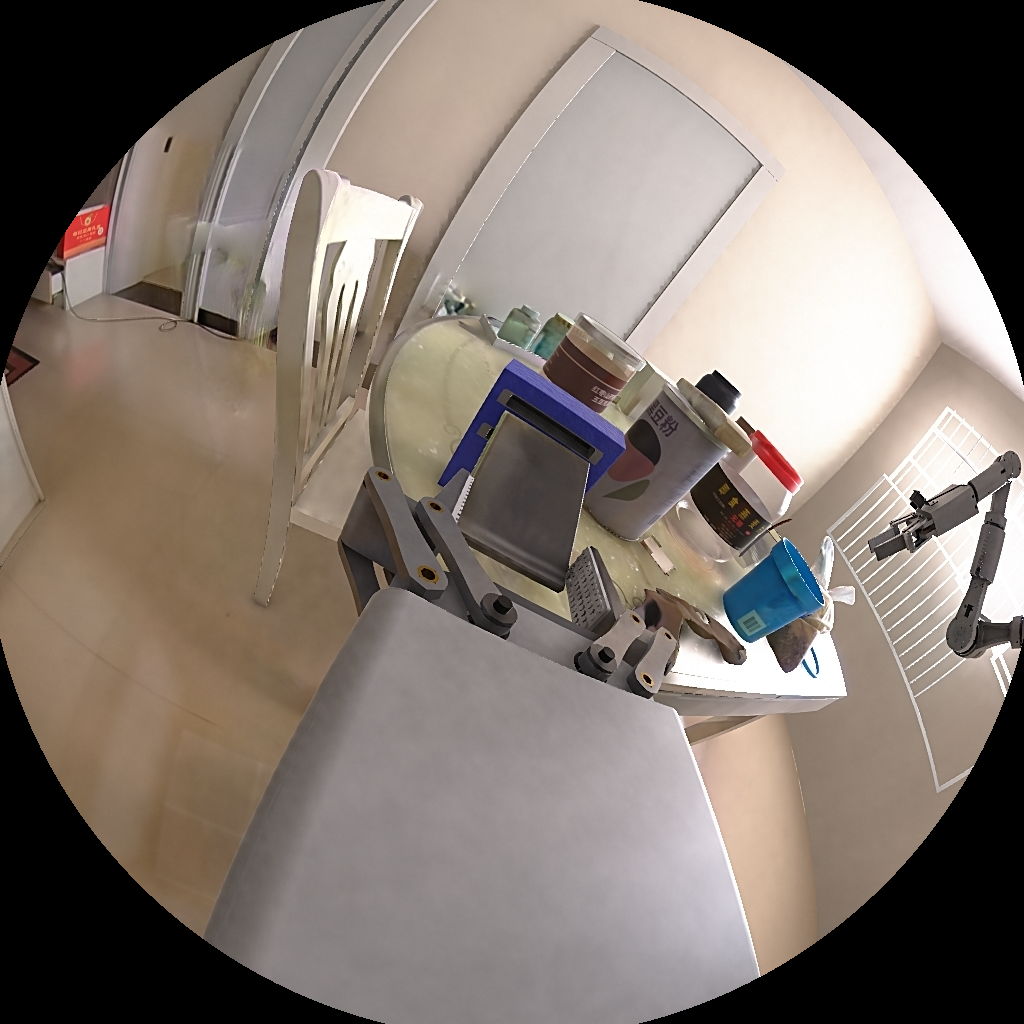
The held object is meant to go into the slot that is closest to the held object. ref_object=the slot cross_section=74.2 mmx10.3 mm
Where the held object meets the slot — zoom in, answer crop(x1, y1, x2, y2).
crop(440, 360, 680, 600)
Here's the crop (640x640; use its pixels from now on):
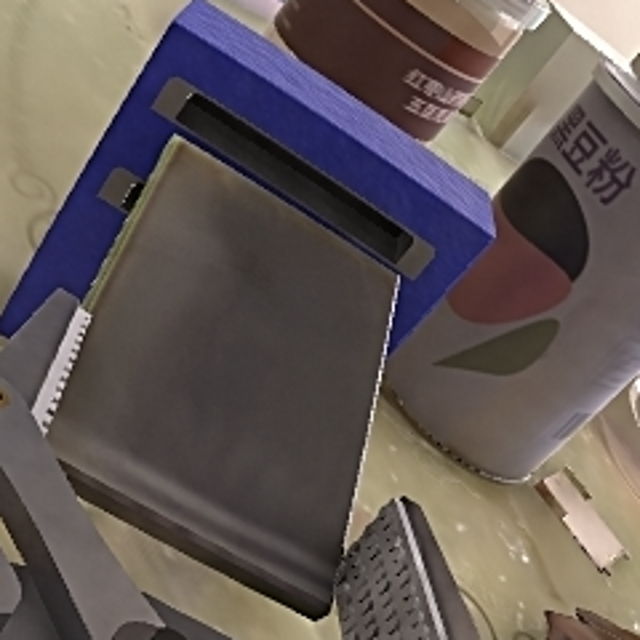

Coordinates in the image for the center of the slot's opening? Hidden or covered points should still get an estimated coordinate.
(297, 178)

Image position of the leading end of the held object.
(286, 211)

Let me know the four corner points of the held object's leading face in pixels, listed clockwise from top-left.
(176, 130), (402, 274), (388, 288), (164, 147)

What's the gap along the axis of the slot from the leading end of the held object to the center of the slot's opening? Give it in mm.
18 mm

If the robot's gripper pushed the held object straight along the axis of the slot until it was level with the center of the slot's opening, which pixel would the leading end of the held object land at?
(294, 185)

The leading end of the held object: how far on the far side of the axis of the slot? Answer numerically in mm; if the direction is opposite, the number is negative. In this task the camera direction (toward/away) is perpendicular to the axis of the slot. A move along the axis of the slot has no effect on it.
2

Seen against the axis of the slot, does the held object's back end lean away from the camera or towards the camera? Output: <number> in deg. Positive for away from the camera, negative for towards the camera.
13

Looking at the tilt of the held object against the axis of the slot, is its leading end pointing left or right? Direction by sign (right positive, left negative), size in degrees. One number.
1
